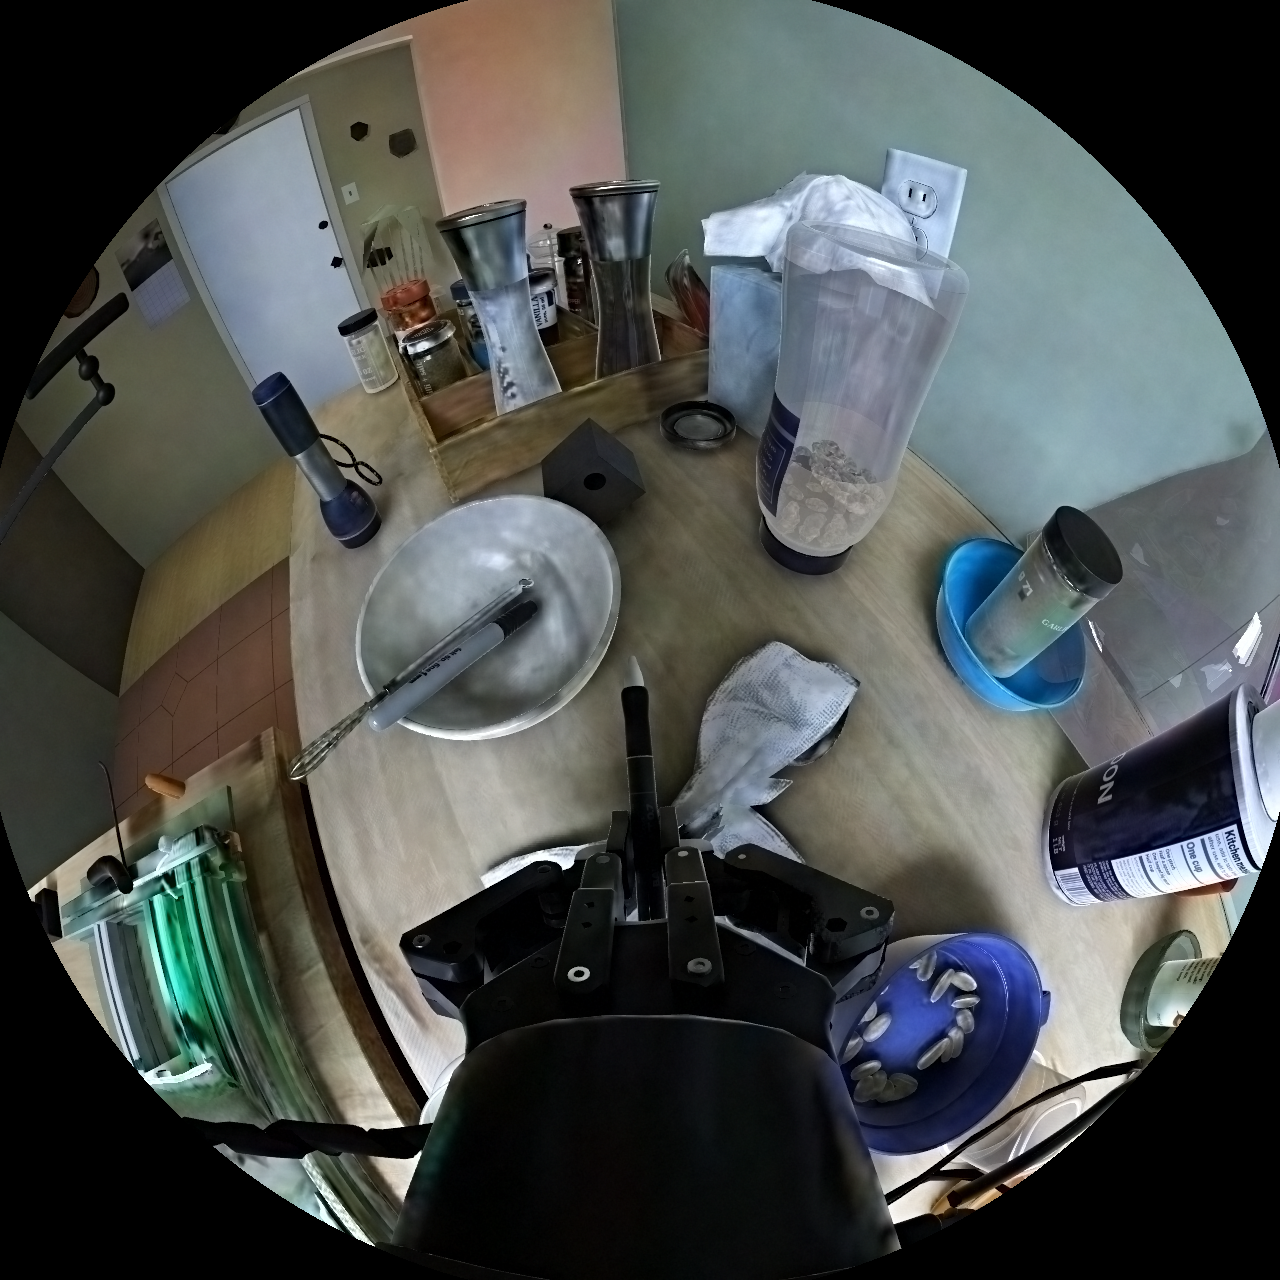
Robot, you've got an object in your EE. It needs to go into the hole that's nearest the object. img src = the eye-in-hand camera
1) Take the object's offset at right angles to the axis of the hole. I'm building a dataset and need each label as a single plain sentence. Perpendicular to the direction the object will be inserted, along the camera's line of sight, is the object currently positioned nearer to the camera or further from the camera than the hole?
It is positioned further from the camera.
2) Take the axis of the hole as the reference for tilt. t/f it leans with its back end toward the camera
false
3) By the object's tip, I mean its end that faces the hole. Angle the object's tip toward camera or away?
away
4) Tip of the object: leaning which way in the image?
Right
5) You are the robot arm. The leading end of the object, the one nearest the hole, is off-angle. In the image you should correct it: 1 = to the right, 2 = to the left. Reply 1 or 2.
2
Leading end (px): (631, 656)
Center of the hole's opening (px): (594, 481)
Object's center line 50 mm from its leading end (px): (640, 769)
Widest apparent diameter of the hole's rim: 23 px
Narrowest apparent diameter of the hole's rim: 17 px
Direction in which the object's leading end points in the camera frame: [-0.08, -0.93, 0.37]
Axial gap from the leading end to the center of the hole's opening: 117.9 mm
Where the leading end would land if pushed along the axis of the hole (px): (594, 484)
